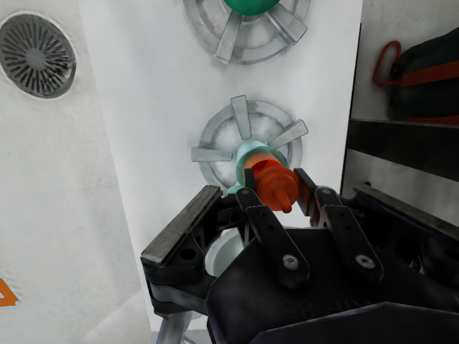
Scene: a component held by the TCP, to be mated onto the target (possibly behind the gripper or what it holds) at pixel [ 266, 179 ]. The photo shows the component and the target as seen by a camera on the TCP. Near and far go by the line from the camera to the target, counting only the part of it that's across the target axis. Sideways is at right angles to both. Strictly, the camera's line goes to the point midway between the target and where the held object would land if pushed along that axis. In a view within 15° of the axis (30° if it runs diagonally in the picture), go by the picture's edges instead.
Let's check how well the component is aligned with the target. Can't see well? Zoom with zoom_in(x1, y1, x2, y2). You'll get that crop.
zoom_in(230, 130, 330, 230)
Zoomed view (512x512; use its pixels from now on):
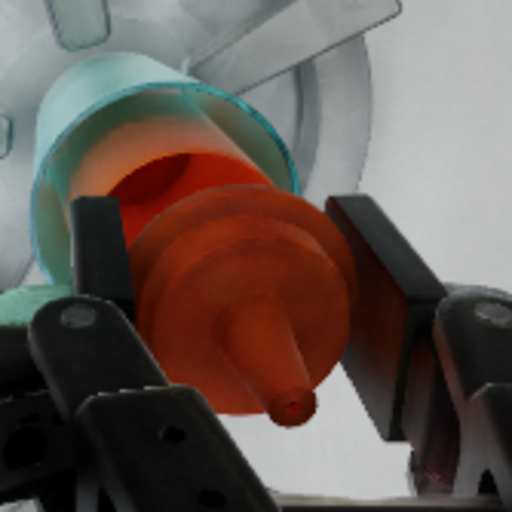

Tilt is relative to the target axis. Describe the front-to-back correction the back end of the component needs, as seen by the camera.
Leaning toward the camera

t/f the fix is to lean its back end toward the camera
true

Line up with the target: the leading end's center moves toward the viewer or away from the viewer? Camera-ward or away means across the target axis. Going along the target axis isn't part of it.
toward

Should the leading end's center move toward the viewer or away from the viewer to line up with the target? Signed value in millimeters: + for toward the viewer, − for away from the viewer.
+2.0
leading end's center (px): x=232, y=296
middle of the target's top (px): x=188, y=253
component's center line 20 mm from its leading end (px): x=270, y=365
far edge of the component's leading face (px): x=284, y=384
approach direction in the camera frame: [-0.02, -0.30, 0.95]
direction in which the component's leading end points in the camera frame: [-0.04, -0.38, 0.93]
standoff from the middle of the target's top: 17.7 mm
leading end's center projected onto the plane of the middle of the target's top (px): x=207, y=255
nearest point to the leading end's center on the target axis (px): x=211, y=293
